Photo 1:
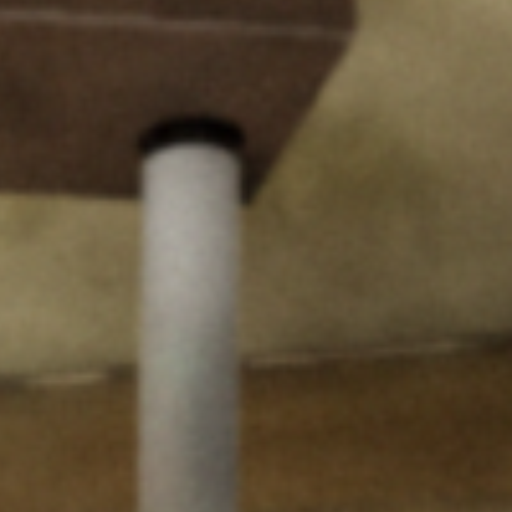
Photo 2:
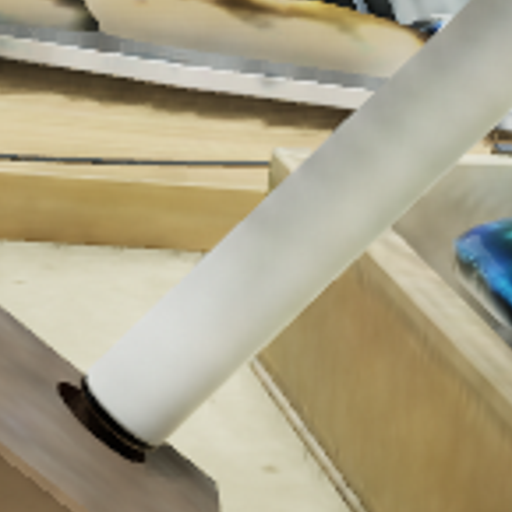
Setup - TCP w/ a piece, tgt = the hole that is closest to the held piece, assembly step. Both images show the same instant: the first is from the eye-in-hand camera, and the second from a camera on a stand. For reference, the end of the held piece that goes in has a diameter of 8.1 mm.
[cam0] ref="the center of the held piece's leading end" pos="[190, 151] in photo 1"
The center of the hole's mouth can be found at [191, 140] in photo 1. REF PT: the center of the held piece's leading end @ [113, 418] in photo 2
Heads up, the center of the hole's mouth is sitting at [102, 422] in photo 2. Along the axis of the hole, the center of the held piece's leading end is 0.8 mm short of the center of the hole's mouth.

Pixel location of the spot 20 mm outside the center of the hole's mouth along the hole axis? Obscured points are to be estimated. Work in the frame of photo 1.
[192, 361]

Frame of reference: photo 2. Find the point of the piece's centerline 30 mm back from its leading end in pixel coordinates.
[390, 152]

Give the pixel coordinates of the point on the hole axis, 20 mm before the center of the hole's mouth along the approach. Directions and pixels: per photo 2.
[277, 239]

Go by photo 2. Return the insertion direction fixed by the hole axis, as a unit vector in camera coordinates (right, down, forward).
[-0.70, 0.70, 0.13]

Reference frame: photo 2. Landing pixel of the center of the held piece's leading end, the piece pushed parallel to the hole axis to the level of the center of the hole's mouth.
[106, 425]

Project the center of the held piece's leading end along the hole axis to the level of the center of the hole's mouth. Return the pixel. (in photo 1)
[190, 142]

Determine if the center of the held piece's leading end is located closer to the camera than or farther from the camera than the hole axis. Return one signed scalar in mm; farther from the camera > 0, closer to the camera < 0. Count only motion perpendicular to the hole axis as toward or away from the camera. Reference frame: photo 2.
0

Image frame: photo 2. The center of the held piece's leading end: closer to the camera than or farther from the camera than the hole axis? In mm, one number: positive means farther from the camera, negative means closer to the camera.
0

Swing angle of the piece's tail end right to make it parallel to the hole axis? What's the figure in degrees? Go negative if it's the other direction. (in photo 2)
-2.1

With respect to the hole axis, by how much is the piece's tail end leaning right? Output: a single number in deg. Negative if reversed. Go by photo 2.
2.1

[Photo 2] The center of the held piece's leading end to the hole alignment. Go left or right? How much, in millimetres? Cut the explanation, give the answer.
0 mm
